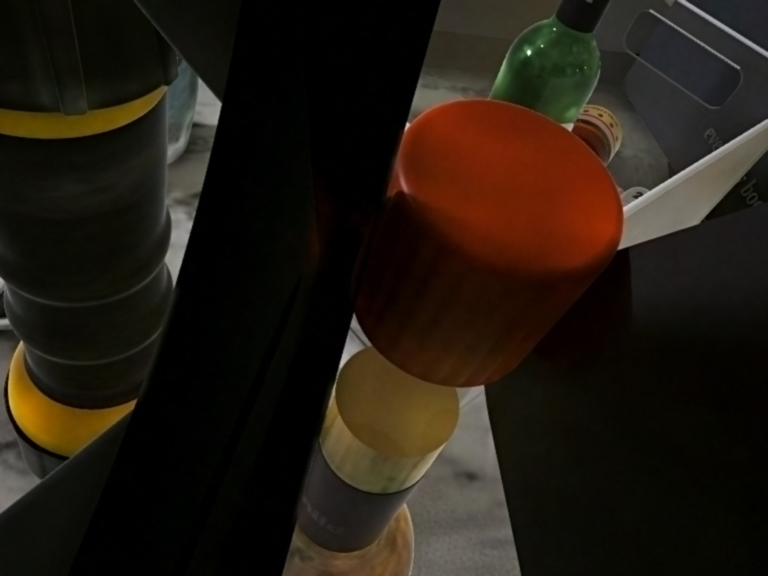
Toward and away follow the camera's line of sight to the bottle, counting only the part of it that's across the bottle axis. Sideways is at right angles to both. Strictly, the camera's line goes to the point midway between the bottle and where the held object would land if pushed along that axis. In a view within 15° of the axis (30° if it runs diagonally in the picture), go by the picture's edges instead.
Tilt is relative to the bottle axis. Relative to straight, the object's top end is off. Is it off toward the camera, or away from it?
toward
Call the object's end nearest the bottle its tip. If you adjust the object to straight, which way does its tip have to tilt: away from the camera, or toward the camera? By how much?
Toward the camera, 5 degrees
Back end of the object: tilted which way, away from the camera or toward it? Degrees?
Toward the camera, 5°
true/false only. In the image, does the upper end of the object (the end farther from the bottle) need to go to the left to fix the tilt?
true
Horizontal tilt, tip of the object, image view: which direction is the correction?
Right
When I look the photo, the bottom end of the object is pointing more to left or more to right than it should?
left
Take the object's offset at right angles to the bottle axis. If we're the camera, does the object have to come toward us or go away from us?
away from us
